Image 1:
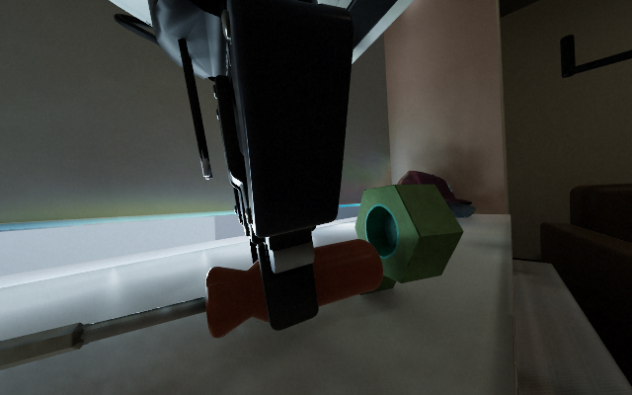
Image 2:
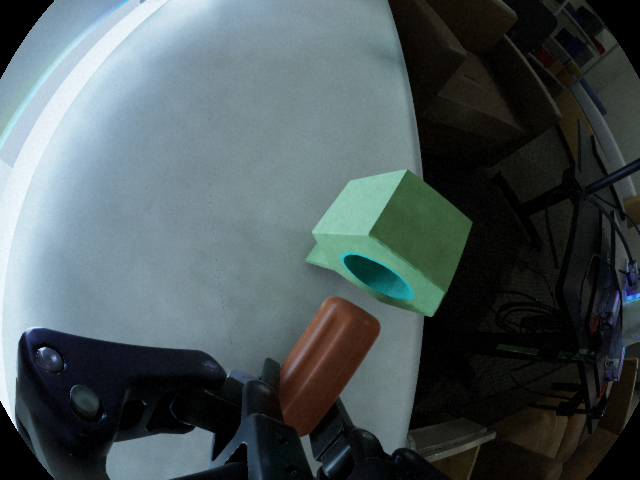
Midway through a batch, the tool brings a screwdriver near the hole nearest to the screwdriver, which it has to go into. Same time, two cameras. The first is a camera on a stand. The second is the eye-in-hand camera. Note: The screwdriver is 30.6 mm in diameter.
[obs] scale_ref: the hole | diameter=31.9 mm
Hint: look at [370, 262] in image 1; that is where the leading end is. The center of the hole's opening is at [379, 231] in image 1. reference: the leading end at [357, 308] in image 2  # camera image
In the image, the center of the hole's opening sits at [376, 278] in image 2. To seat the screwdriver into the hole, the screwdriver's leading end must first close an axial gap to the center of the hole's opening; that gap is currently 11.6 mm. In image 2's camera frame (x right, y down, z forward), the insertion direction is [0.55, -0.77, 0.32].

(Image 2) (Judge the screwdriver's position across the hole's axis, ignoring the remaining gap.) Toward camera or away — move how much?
18.3 mm toward the camera.
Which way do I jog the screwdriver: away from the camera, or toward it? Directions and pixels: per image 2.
toward
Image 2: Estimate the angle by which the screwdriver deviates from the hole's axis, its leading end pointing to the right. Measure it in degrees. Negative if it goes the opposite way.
-0.8
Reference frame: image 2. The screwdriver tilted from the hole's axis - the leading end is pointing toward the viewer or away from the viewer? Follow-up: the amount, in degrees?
Toward, 4.4 degrees
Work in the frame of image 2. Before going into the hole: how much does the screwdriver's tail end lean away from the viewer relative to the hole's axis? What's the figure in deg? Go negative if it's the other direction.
4.4
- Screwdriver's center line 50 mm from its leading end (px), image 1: [290, 282]
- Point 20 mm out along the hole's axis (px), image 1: [352, 233]
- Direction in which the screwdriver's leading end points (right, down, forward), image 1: [0.92, -0.09, 0.38]
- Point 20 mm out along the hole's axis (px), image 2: [350, 319]
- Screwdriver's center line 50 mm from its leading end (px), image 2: [299, 395]
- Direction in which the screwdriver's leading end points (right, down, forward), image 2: [0.54, -0.80, 0.25]
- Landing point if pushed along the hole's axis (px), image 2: [369, 288]
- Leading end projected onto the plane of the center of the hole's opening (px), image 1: [385, 260]
